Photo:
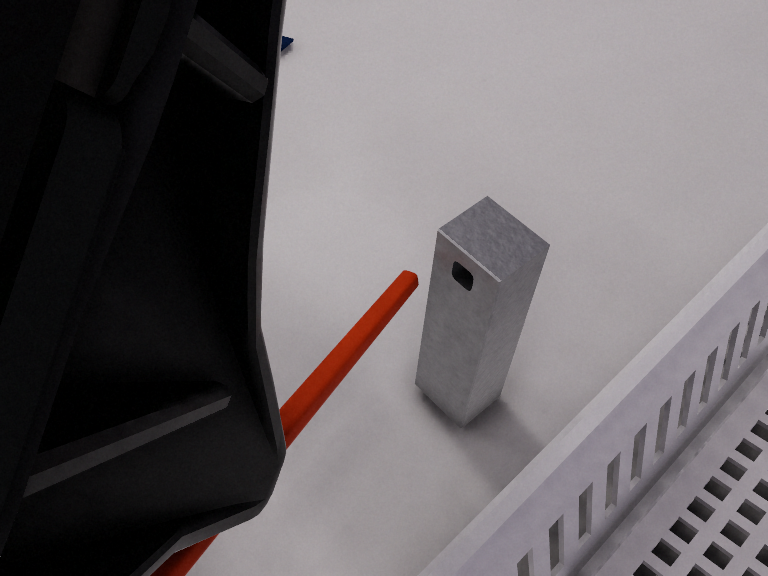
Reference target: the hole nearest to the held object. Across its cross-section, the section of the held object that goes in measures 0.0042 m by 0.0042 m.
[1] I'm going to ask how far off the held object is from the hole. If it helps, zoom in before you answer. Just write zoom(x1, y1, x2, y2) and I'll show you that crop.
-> zoom(290, 140, 530, 380)
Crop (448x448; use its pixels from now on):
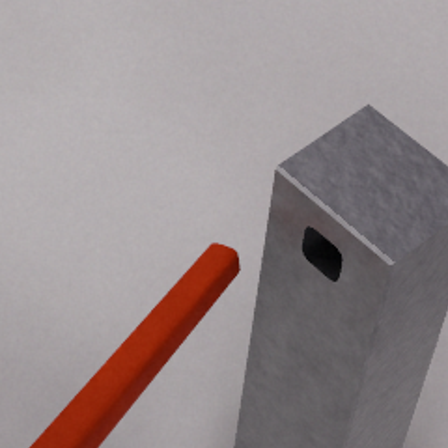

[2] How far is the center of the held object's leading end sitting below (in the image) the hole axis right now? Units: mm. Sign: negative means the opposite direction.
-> -6.2

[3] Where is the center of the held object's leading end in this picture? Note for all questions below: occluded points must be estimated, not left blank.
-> (227, 255)

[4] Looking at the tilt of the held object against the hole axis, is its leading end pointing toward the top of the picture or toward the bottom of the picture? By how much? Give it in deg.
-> Up, 12 degrees

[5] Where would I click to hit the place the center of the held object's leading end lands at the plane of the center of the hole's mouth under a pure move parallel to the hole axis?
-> (264, 229)

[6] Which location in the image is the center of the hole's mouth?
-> (322, 254)

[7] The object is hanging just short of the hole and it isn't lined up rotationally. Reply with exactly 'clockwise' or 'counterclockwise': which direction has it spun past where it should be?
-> counterclockwise

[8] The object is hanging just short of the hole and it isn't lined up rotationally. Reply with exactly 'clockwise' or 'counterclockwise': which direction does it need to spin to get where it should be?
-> clockwise

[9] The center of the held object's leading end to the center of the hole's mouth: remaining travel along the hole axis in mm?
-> 6.1 mm

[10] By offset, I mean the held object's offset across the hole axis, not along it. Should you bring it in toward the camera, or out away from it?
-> In toward the camera

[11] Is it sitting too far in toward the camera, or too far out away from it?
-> Too far out away from it

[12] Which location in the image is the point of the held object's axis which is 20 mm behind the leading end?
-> (132, 367)

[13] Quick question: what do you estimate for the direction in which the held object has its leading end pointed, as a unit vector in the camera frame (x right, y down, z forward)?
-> [0.54, -0.62, 0.57]

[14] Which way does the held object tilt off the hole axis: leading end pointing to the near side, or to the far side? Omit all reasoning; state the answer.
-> Far side

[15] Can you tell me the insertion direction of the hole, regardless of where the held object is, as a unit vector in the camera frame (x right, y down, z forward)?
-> [0.75, -0.51, 0.42]

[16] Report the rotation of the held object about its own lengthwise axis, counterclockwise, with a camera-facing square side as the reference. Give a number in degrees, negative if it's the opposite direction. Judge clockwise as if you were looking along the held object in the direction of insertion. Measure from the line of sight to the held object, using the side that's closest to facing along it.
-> +32
